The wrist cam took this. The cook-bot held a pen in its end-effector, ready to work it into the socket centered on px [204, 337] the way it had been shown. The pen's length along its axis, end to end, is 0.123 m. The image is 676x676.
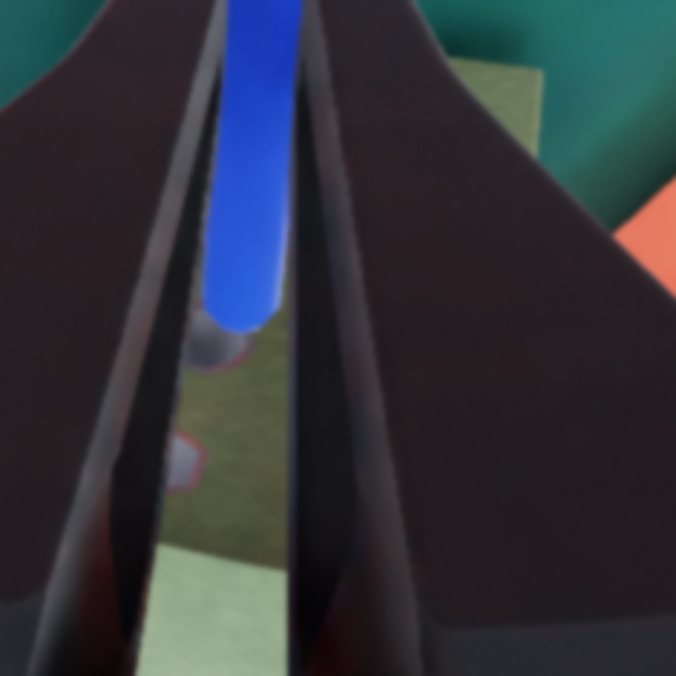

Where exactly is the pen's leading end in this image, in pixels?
[239, 314]

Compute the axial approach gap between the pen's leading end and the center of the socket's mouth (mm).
15 mm

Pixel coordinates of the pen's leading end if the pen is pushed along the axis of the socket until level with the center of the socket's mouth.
[229, 399]

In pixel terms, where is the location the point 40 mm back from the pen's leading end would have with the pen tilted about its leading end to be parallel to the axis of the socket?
[271, 14]

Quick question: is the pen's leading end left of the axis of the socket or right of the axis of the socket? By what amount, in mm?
Right, 3 mm

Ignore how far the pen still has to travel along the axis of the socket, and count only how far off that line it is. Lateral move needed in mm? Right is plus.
-3 mm

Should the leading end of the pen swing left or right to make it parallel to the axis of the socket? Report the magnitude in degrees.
Left, 1°

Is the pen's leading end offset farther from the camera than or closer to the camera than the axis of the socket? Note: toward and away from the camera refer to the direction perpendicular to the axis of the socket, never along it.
Closer

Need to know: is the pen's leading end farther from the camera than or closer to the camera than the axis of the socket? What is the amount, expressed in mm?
Closer, 9 mm

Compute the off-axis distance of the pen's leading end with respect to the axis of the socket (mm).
10 mm
